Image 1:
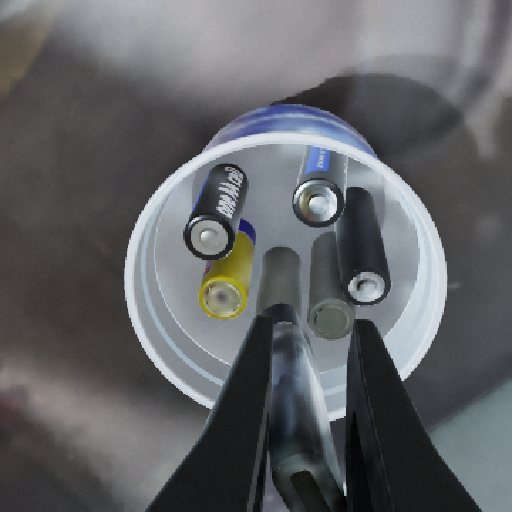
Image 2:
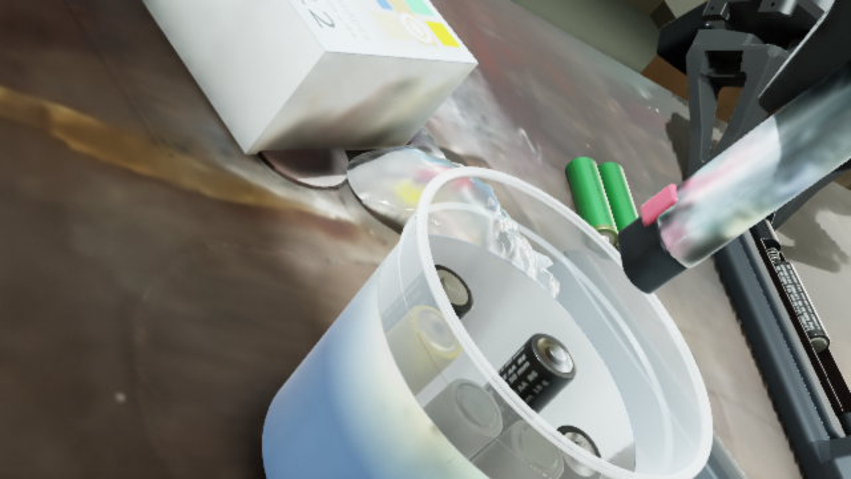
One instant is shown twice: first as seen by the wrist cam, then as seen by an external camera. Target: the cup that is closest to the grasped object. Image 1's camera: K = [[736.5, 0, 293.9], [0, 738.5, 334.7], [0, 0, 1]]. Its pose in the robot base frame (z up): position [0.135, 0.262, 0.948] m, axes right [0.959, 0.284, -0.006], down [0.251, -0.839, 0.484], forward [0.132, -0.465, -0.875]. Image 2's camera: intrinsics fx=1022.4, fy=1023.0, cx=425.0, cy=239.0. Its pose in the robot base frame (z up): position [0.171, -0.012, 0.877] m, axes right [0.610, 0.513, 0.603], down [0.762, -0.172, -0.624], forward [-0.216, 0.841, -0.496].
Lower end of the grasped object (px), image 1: (285, 332)
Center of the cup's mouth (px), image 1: (285, 295)
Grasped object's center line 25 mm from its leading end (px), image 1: (294, 390)
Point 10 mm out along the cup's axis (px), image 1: (284, 313)
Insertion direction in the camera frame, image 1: [0.01, -0.48, 0.88]
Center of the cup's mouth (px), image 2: (573, 312)
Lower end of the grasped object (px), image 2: (632, 263)
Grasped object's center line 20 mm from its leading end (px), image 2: (712, 206)
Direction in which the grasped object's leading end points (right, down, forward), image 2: [-0.67, 0.56, 0.49]
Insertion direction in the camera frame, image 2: [-0.60, 0.62, 0.50]
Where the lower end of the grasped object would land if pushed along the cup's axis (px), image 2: (573, 315)
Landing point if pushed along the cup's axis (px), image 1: (286, 299)
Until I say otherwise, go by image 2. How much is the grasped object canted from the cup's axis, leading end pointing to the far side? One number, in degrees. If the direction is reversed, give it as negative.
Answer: -1.4
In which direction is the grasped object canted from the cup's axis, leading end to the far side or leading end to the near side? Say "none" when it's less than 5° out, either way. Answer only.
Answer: none
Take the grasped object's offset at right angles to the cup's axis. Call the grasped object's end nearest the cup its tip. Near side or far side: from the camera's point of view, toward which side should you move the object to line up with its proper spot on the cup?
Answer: Far side
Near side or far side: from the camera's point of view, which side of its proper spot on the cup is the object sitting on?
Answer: Near side
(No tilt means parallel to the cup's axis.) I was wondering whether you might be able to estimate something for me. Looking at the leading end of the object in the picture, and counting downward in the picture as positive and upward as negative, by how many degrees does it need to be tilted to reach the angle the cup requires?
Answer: +5.0°
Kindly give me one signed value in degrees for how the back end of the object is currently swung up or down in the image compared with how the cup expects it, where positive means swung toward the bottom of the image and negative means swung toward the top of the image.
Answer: +5.0°
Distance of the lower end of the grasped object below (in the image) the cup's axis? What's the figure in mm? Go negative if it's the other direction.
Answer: 0
